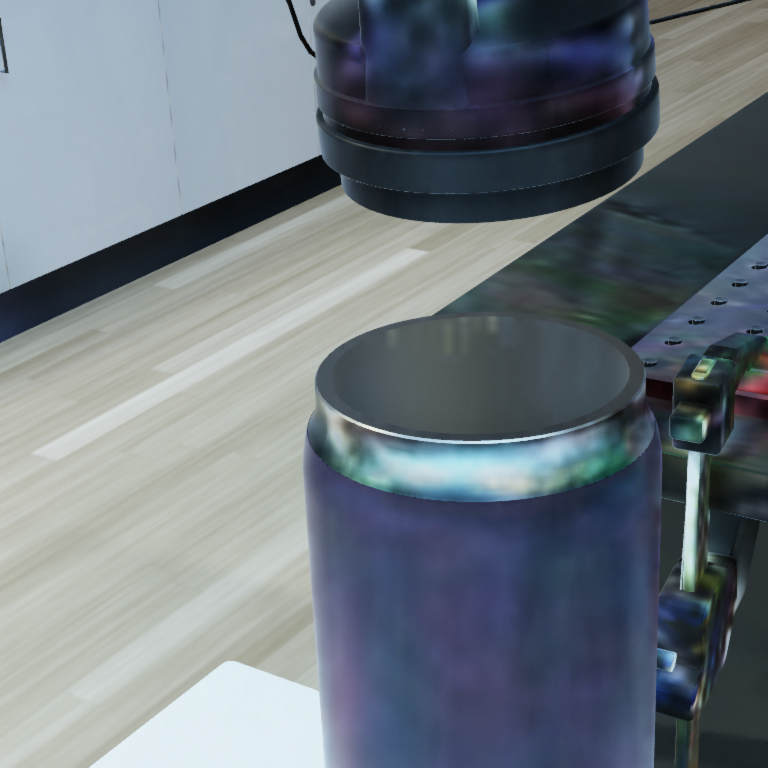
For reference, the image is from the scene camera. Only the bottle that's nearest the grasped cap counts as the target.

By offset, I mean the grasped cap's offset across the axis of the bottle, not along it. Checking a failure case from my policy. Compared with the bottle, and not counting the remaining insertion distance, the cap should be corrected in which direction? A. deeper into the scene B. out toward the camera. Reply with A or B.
B
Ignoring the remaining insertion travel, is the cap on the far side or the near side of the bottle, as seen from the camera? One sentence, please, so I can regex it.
It is on the far side.
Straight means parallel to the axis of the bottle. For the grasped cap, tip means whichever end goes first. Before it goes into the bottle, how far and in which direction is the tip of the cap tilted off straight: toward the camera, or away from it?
4.7° away from the camera
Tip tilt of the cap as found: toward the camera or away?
As found, the tip is tilted 4.7° away from the camera.
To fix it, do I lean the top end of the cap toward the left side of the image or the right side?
Right side
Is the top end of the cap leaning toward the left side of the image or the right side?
Left side
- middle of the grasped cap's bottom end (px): [491, 164]
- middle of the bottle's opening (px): [479, 370]
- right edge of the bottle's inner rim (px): [630, 367]
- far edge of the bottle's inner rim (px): [478, 316]
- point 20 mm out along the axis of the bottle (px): [477, 290]
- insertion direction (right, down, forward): [0.05, 0.92, 0.40]
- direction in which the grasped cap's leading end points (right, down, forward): [0.11, 0.88, 0.47]
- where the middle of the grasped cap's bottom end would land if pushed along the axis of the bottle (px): [494, 351]
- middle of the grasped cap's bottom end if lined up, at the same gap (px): [474, 178]
